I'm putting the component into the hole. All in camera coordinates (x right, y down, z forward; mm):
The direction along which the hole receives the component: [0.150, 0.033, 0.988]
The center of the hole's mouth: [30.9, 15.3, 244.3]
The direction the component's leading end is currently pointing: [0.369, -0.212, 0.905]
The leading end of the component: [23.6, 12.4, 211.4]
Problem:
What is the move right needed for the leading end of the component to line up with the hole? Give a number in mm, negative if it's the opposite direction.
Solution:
2
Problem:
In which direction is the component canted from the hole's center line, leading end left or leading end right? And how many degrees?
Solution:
right, 13°
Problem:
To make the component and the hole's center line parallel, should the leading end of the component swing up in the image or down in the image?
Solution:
down
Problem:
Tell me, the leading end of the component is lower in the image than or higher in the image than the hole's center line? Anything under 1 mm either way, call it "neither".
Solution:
higher
